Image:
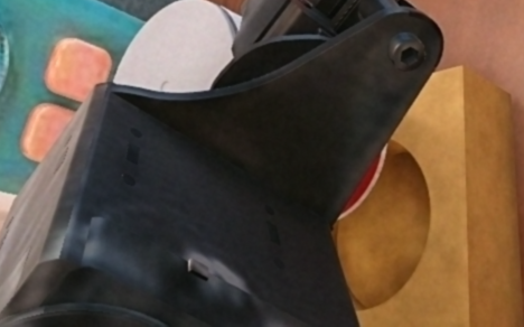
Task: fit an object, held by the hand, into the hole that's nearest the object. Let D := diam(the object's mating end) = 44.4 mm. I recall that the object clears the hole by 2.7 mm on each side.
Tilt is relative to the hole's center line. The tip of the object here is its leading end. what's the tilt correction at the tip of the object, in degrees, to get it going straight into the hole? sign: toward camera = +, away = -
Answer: +4.7°
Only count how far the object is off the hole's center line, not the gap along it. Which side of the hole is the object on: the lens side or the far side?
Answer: the far side
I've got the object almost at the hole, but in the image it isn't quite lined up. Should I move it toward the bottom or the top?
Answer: bottom
